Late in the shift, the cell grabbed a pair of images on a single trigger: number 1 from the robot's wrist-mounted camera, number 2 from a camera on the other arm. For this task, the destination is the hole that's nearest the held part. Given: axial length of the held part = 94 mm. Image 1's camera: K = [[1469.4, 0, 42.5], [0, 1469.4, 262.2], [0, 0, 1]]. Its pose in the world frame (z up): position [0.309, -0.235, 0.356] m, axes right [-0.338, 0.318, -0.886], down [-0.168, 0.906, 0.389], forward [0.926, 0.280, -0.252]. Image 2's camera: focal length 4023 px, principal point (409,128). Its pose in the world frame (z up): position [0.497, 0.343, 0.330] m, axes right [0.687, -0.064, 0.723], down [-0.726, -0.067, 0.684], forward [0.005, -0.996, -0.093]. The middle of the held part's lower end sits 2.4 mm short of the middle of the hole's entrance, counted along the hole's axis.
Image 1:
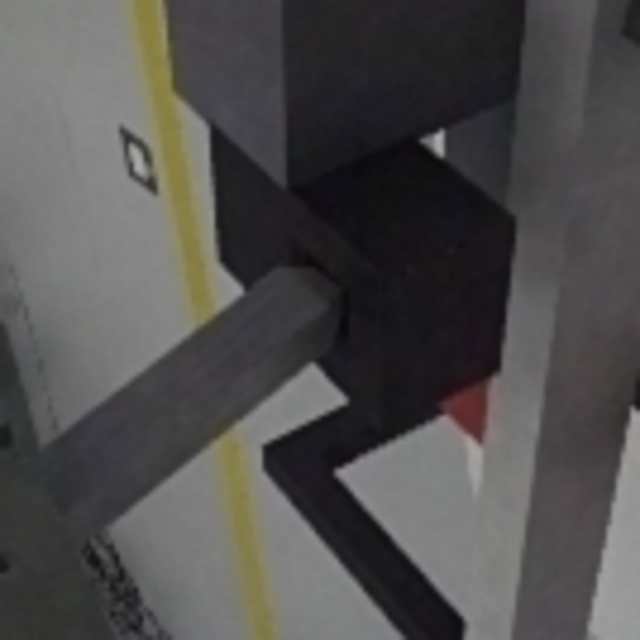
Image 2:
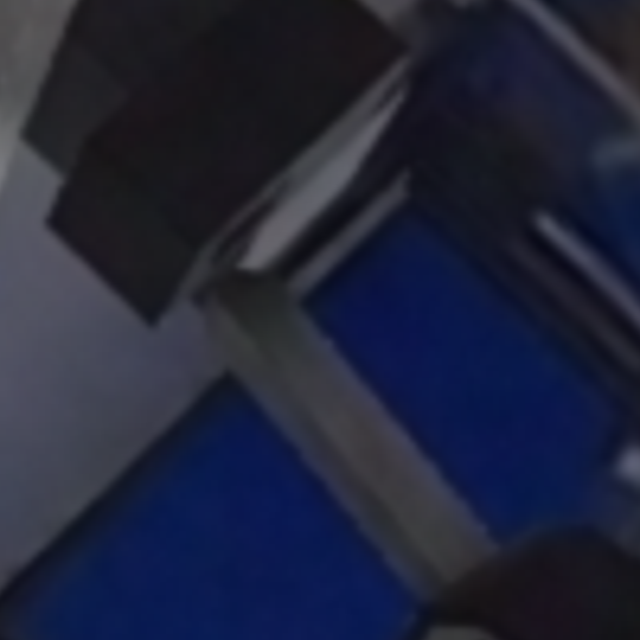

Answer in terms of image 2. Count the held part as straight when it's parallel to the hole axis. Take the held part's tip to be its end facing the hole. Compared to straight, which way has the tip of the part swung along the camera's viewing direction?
Away from the camera
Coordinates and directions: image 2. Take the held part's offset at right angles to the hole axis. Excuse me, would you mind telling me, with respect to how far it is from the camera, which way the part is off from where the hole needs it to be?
Too far from the camera
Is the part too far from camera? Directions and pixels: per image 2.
Yes
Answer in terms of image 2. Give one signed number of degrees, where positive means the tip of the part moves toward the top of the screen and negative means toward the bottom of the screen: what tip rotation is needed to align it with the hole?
-6
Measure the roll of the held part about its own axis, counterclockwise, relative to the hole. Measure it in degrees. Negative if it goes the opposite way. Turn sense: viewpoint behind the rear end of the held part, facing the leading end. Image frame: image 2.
-5
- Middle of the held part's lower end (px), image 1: (327,289)
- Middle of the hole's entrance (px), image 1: (318,298)
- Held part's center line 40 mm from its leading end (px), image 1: (84,480)
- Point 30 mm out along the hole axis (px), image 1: (121,391)
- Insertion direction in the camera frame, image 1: [0.89, -0.39, 0.25]
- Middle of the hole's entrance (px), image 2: (249,222)
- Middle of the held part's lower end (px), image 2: (221,284)
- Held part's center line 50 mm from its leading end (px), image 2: (467,583)
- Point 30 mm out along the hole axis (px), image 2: (420,385)
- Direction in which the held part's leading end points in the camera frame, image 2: [-0.62, -0.73, 0.27]
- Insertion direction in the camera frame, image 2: [-0.72, -0.68, 0.09]
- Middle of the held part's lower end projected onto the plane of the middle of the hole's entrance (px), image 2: (207,271)
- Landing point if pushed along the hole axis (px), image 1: (343,281)
